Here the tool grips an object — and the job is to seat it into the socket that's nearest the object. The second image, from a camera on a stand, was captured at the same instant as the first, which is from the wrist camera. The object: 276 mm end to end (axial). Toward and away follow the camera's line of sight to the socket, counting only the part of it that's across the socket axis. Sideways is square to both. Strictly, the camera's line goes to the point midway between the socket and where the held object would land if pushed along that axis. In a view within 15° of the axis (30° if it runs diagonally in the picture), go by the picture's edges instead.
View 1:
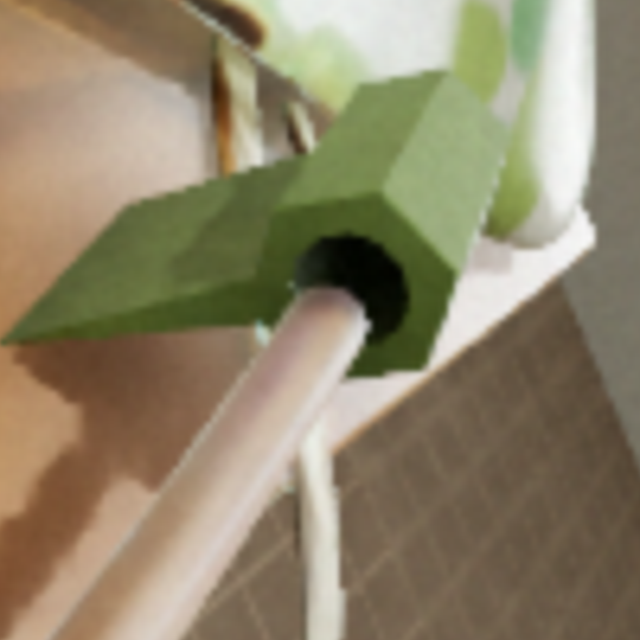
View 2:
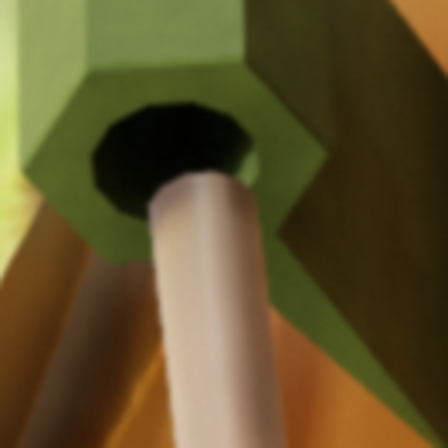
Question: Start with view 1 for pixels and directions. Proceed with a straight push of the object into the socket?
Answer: No. Swing the object's rear end 3 degrees to the right and 4 degrees toward the viewer, pivoting on its leading end. Shift the object 2.3 mm toward the viewer. Then guide it straight in.
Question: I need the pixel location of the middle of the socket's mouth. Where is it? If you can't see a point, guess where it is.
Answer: (349, 291)
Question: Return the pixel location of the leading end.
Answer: (329, 320)
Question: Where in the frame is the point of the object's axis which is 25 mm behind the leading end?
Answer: (258, 425)
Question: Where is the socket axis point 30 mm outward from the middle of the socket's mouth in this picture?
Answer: (287, 407)
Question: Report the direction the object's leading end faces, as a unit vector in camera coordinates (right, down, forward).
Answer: [0.41, -0.46, 0.79]
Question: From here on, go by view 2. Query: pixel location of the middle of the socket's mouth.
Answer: (175, 164)
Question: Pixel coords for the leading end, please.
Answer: (202, 205)
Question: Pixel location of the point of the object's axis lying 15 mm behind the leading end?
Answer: (216, 339)
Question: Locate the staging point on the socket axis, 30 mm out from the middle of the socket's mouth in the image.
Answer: (181, 420)
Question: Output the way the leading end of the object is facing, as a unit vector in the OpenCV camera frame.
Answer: [-0.10, -0.70, 0.71]
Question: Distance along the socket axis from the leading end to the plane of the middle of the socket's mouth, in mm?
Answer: 4.3 mm
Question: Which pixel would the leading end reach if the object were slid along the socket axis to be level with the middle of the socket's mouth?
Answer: (201, 169)
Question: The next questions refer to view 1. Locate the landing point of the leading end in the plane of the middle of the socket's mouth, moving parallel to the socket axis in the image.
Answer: (338, 305)
